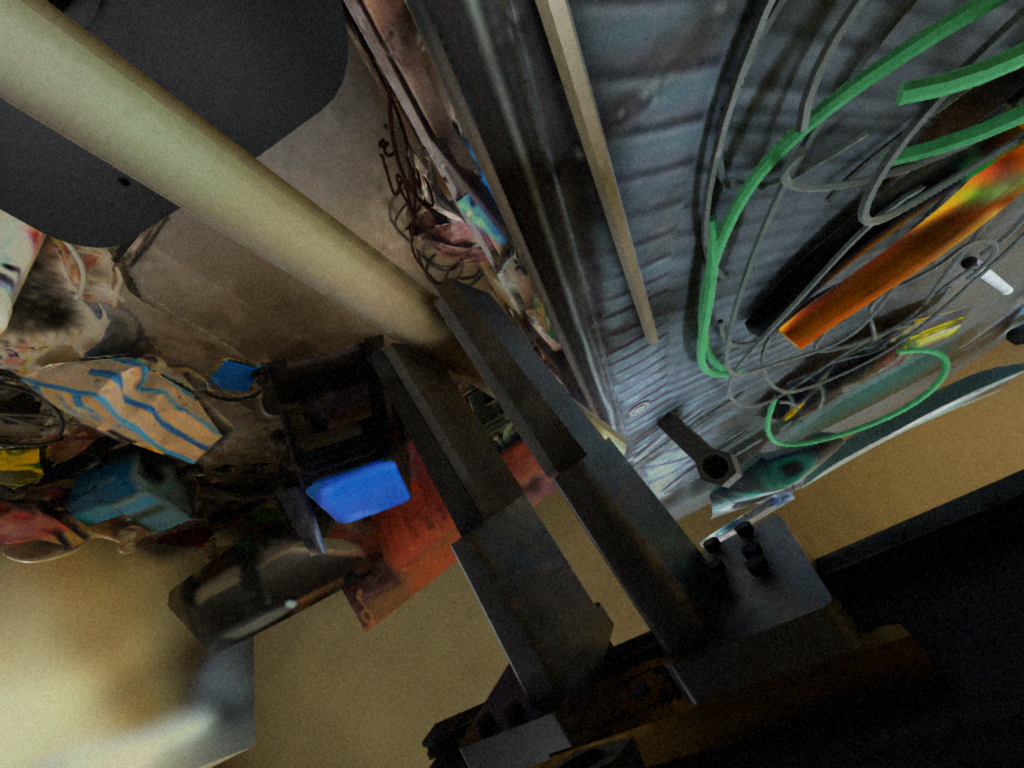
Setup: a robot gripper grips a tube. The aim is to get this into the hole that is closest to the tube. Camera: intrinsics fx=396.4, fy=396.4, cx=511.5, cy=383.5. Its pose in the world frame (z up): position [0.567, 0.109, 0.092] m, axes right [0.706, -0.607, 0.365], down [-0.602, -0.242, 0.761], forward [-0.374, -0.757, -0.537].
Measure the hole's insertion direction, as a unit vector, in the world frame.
[0.00, -1.00, 0.00]
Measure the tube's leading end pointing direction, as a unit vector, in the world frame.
[-0.05, -0.98, 0.21]
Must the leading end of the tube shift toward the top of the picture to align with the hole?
yes
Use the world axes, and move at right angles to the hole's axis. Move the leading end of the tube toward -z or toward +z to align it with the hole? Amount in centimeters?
+z, 0.38 cm
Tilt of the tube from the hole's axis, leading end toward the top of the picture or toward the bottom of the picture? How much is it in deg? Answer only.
down, 12 degrees
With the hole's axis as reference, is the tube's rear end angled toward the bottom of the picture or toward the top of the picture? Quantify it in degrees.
up, 12 degrees
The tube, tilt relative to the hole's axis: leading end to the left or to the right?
right
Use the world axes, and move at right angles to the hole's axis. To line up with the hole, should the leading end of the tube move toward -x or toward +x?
+x
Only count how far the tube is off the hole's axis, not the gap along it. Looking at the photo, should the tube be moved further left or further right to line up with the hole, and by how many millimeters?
Further right, 14.0 mm
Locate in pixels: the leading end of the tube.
(610, 448)
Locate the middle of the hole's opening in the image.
(714, 466)
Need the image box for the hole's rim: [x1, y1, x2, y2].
[702, 454, 728, 478]
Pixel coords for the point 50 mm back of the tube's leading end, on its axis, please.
(543, 402)
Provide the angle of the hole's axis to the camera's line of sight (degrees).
12 degrees
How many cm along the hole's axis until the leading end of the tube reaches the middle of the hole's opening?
Unclear when looking along the axis: roughly 11.00 to 14.20 cm. A look from the side would help.
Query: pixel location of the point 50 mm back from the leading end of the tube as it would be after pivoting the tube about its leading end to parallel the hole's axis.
(548, 431)
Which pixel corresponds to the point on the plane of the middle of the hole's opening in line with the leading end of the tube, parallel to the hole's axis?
(693, 472)
